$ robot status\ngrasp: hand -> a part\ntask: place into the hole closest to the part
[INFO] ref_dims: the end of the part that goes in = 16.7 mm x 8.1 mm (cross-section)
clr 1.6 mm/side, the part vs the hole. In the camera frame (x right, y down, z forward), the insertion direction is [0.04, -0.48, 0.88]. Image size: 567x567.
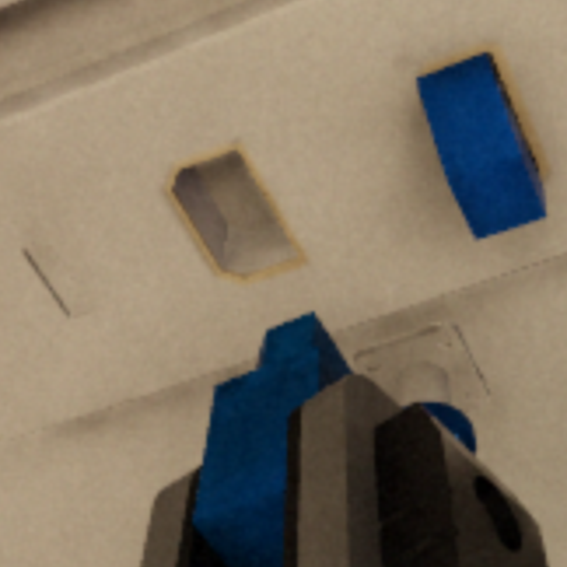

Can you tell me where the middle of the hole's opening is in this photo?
[232, 219]
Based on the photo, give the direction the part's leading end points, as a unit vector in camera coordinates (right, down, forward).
[0.07, -0.47, 0.88]
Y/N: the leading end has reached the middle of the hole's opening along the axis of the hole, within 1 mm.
No
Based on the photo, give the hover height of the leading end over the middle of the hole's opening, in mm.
34.0 mm
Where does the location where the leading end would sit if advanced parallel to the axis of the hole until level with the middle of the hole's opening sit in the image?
[318, 205]
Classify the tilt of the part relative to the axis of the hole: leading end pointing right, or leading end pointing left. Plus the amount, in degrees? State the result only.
Right, 1°
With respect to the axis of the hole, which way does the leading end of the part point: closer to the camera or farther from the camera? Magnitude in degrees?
0°
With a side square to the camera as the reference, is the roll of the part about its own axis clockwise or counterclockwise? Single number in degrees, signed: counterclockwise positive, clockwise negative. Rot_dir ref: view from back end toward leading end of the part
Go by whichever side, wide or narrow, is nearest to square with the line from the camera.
30
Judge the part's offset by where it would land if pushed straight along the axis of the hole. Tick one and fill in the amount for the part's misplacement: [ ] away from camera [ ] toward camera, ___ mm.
Toward camera, 3.3 mm
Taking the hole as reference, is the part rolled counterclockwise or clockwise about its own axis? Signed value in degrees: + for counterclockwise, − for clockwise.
3
